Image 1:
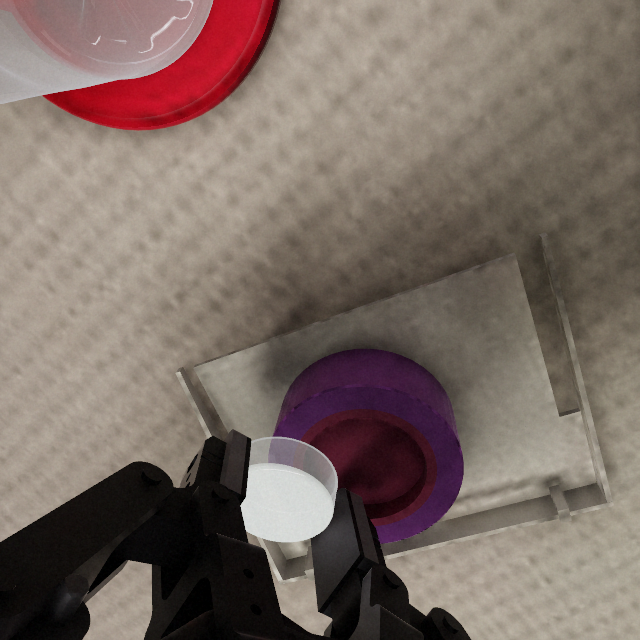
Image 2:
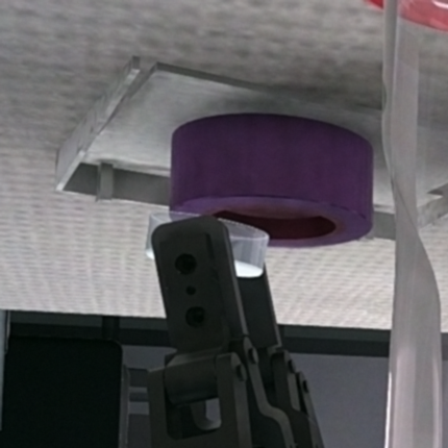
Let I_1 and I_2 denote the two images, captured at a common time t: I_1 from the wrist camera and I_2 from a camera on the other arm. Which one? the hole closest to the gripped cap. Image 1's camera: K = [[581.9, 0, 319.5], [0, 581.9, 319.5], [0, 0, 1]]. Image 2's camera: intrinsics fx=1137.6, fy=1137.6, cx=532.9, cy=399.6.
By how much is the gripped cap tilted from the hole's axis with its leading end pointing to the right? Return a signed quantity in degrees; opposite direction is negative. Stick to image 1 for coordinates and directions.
0

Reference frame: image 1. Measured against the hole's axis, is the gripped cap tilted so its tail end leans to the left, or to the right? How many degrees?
0 deg

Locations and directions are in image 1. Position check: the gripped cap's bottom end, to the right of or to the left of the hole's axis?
left

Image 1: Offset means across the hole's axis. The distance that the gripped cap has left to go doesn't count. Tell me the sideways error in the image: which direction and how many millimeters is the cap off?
Left, 27.3 mm

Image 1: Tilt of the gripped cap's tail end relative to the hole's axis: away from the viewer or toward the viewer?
away

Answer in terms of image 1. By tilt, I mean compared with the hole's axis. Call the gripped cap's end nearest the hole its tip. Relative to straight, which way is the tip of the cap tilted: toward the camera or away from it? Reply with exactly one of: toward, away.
toward
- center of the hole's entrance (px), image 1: (364, 470)
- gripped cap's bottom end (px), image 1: (283, 476)
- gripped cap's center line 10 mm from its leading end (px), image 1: (278, 500)
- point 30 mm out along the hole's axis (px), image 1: (361, 533)
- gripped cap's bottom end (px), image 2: (210, 225)
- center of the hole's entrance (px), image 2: (272, 224)
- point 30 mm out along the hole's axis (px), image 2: (270, 310)
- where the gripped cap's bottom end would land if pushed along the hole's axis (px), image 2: (210, 205)
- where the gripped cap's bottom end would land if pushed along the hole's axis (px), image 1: (286, 464)
